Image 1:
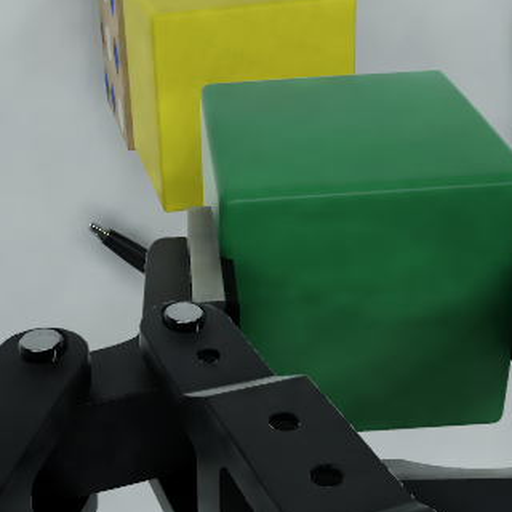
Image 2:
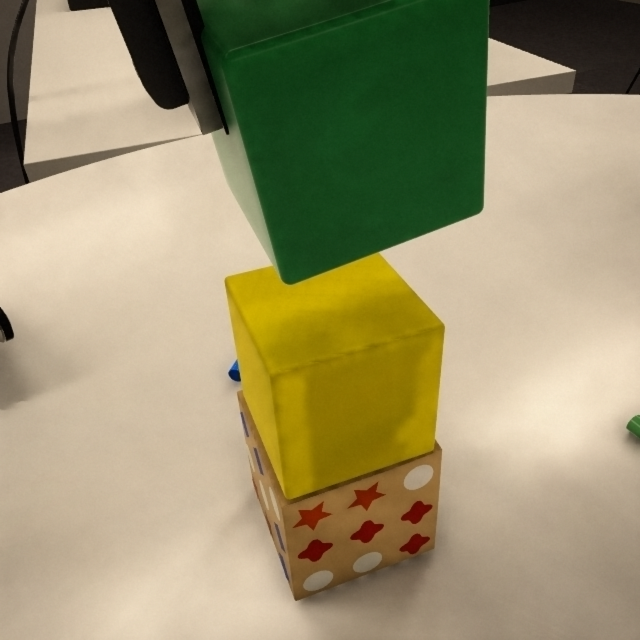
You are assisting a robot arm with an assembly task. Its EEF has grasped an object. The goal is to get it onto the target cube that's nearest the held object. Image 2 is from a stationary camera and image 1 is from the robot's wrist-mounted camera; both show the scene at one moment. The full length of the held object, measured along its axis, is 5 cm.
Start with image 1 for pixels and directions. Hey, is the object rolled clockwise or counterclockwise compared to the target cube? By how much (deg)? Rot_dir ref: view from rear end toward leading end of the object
0°
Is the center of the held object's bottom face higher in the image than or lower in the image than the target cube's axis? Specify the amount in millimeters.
7.0 mm lower
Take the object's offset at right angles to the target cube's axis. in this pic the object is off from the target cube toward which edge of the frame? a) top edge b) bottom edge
b
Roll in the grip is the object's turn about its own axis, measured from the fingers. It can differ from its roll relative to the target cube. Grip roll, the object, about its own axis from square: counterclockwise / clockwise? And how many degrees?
2° counterclockwise
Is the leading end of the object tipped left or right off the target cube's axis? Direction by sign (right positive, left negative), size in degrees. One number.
8
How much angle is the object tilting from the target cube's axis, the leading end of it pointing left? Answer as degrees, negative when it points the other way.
-8
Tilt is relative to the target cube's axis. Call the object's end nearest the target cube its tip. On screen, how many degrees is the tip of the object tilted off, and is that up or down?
5°, up
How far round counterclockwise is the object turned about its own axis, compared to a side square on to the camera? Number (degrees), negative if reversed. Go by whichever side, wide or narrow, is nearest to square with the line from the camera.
-21
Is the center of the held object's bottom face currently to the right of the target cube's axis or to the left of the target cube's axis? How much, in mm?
4.1 mm right
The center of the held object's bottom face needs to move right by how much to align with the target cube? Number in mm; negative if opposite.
-4.1
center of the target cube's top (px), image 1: [258, 107]
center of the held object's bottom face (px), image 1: [318, 183]
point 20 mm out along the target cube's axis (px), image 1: [283, 133]
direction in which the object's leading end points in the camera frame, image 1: [-0.03, -0.46, 0.89]
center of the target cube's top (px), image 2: [327, 298]
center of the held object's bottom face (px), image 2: [346, 199]
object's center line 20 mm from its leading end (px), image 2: [334, 124]
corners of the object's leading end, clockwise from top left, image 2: [227, 186], [391, 129], [487, 215], [286, 291]
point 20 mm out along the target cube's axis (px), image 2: [324, 236]
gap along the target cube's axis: 33.2 mm
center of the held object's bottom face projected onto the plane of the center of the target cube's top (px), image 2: [348, 308]
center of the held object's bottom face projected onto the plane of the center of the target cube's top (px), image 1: [273, 134]
